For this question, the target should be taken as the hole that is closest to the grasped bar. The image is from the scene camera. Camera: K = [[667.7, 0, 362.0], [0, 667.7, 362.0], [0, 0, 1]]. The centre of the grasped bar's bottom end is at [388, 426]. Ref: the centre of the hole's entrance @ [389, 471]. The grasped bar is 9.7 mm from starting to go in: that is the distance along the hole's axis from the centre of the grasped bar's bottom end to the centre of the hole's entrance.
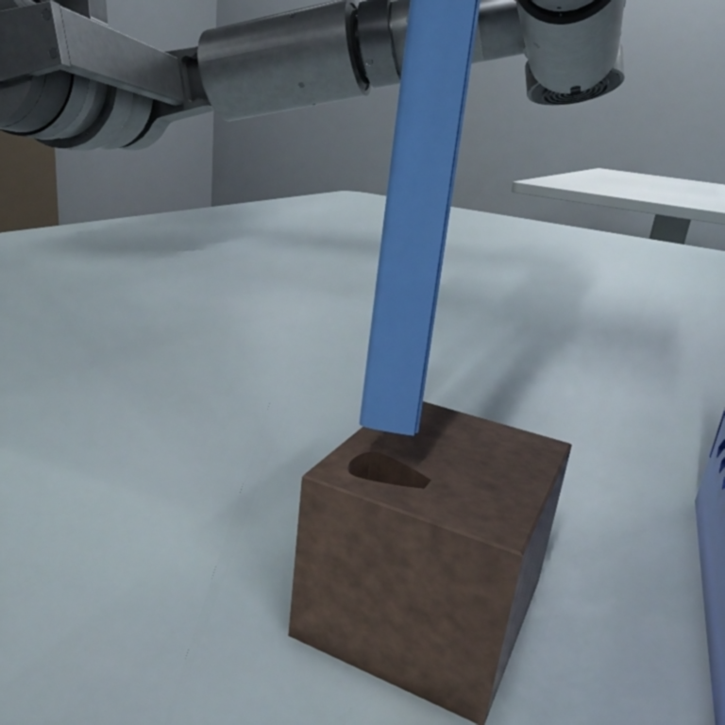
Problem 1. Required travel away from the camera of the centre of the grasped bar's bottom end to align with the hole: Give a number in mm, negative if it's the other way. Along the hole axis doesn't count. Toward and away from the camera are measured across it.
-1.6
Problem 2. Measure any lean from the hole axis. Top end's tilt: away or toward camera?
away
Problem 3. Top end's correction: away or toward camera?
toward
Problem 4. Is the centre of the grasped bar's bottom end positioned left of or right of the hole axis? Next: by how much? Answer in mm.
Left, 1.5 mm
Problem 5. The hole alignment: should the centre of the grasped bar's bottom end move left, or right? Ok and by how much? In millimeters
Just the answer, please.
Right, 1.5 mm
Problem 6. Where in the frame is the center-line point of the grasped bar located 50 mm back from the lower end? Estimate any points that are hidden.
[420, 186]
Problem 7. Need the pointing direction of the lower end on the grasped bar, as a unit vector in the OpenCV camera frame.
[-0.12, 0.97, 0.23]
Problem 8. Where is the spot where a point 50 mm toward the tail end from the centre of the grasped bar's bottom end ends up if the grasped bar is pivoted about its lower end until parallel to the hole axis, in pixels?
[420, 187]
